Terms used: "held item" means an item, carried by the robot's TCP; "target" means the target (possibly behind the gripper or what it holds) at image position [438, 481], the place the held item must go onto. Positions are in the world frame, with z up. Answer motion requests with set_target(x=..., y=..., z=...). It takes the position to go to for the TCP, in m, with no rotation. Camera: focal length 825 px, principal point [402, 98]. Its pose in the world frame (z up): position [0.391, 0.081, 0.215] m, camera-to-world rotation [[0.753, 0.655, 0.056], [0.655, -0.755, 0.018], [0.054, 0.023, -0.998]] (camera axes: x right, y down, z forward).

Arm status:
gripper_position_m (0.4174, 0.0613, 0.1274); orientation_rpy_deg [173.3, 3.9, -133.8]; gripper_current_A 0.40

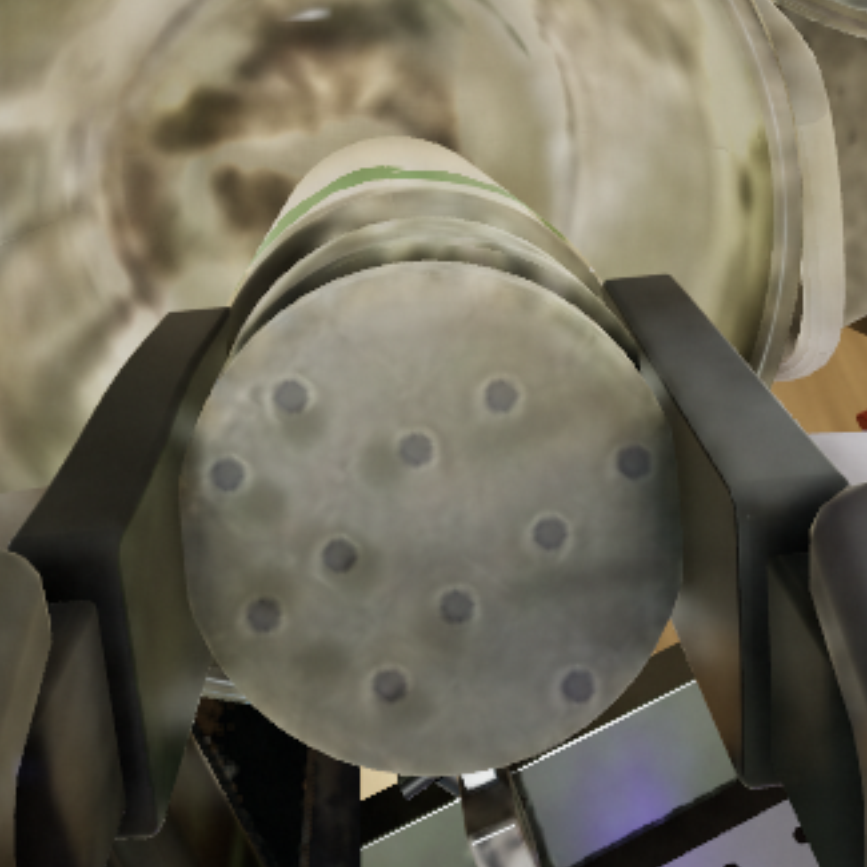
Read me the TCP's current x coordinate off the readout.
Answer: 0.4174
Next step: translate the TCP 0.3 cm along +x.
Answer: set_target(x=0.4204, y=0.0613, z=0.1274)
